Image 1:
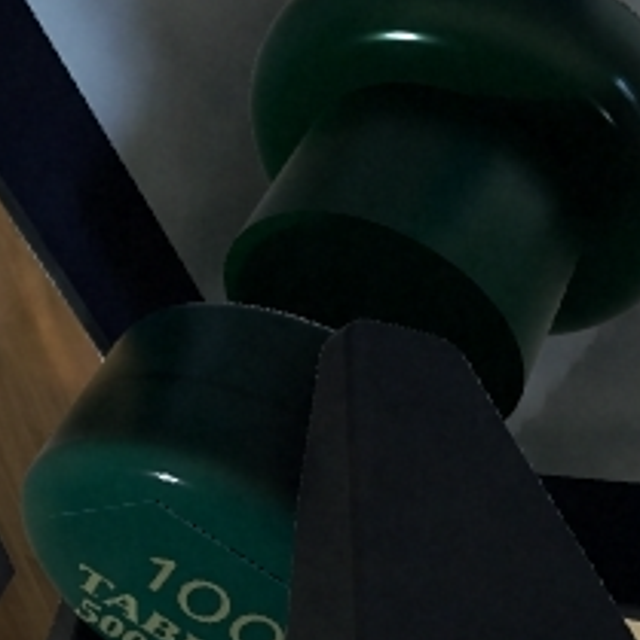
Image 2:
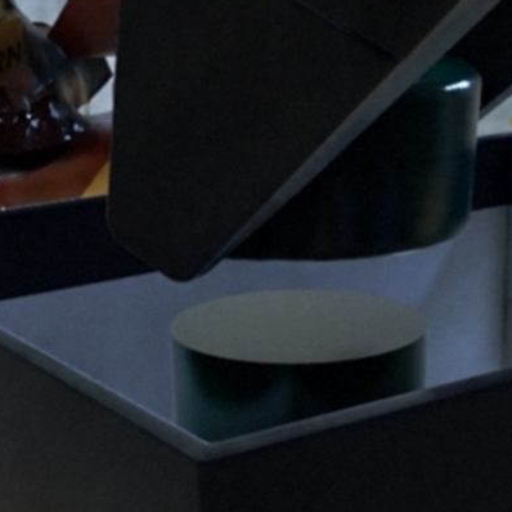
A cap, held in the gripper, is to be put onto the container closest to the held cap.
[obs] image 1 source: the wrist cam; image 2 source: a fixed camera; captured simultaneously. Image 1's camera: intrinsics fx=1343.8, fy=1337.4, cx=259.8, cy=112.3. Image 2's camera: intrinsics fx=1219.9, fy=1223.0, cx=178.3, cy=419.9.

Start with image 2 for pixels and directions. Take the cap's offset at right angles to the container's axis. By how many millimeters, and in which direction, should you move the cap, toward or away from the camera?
3.6 mm away from the camera
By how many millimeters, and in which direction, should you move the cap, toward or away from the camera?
3.6 mm away from the camera
